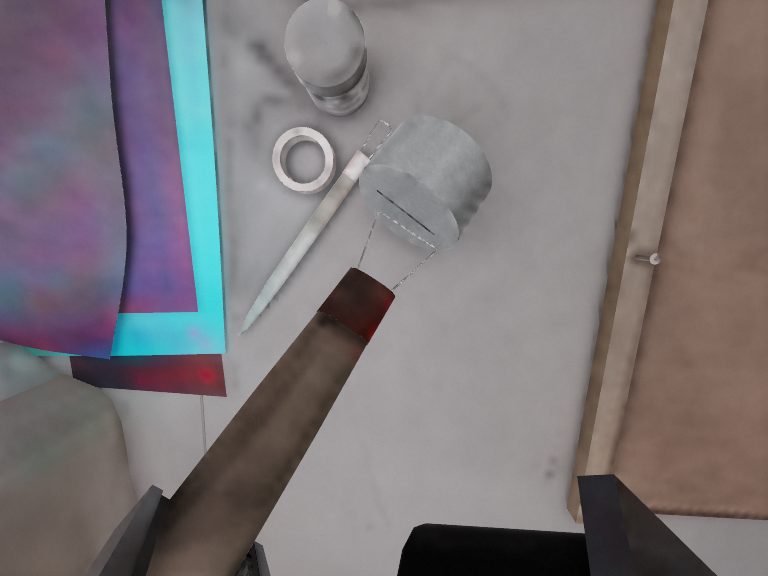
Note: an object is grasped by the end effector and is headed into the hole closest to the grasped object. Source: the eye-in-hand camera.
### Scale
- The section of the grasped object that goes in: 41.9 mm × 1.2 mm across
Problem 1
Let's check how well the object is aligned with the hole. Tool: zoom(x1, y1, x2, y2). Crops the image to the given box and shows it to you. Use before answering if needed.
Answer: zoom(180, 160, 510, 490)
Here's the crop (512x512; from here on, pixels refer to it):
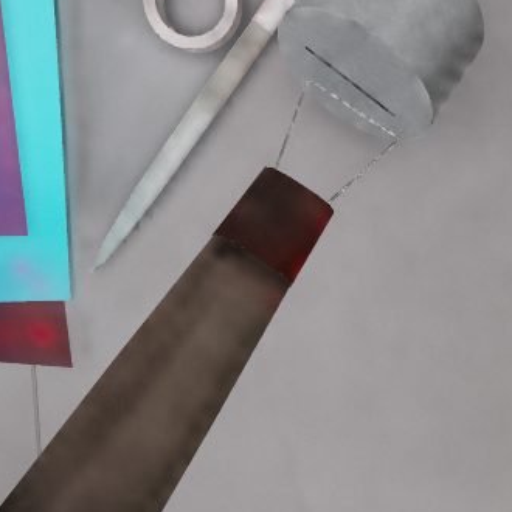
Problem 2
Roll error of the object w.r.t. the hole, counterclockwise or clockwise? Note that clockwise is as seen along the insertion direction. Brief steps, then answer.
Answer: Across its leading end, its midline runs from (310, 79) to (398, 137)
Matched to the hole, that would run from (312, 75) to (396, 139)
So it's rolled about 5° counterclockwise
Final answer: Counterclockwise
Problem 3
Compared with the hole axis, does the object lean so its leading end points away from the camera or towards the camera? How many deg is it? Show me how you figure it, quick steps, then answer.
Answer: If it were straight, the object would be seen about 65° from end-on
It's seen about 42° from end-on
Its tail end leans 65 - 42 = 23° towards the camera, so its leading end points away from the camera
Final answer: 23° away
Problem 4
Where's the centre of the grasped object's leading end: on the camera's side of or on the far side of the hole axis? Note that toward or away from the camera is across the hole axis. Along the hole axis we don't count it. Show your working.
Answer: Leading end at (354, 108), hole at (350, 81)
Gap along the axis ≈ 6.1 mm
Pushed straight in, it lands at (363, 96)
Its miss has a component of 4.0 px away from the camera
Scale that way ≈ 1.22 px/mm
Offset = 4.0 / 1.22 = 3.3 mm
Final answer: Far side
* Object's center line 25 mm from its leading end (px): (327, 147)
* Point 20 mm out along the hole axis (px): (321, 121)
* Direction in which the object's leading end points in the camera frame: [0.43, -0.68, 0.60]
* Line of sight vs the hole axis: 63°
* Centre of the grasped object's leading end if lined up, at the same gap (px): (341, 93)
